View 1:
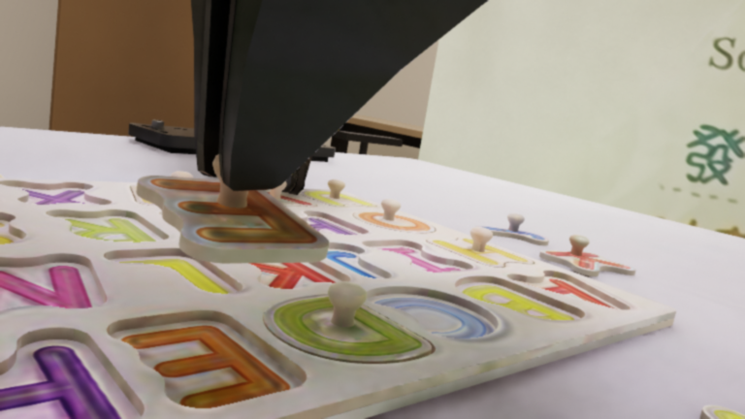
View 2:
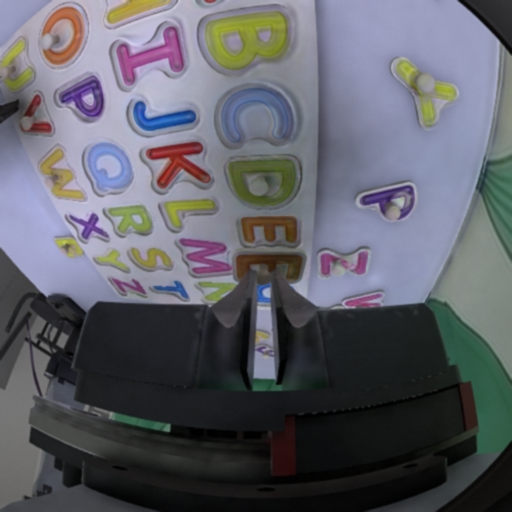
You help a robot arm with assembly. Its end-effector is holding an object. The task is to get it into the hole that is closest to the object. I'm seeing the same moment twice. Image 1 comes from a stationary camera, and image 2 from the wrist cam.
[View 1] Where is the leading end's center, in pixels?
(227, 221)

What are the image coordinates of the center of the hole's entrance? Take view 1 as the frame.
(205, 350)

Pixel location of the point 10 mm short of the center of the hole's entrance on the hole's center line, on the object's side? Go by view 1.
(210, 309)

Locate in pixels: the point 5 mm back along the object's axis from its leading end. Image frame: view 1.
(231, 200)

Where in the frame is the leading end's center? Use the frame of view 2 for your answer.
(268, 265)

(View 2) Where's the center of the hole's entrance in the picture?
(269, 232)

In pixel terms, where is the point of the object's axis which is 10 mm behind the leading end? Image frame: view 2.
(269, 278)

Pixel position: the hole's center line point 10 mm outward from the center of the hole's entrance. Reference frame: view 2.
(268, 242)

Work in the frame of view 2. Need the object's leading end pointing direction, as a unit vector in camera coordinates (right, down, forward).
[0.01, -0.73, 0.69]

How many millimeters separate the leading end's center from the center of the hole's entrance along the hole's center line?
31.1 mm

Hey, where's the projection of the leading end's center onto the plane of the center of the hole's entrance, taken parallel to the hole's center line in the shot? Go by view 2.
(271, 232)

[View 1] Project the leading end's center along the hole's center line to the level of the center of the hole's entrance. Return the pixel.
(210, 353)

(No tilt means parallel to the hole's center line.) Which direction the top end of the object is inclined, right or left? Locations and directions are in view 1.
It is inclined to the right.

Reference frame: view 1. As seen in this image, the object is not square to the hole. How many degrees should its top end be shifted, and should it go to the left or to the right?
2.6 degrees, to the left

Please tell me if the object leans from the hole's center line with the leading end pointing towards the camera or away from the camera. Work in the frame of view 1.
away

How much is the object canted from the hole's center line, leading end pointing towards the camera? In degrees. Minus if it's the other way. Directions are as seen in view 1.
-5.3

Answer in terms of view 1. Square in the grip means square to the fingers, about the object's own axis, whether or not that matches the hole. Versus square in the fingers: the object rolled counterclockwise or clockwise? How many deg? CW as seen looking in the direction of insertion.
clockwise, 1.8°

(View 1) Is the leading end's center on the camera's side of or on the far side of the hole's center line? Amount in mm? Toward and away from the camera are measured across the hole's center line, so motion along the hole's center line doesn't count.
camera's side, 1.5 mm

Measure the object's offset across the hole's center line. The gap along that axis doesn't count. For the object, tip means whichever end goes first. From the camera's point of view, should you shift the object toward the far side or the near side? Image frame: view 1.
The far side

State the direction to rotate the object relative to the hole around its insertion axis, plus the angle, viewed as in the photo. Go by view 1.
counterclockwise, 8.1°

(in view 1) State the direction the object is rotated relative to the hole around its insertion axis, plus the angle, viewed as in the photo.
clockwise, 8.1°
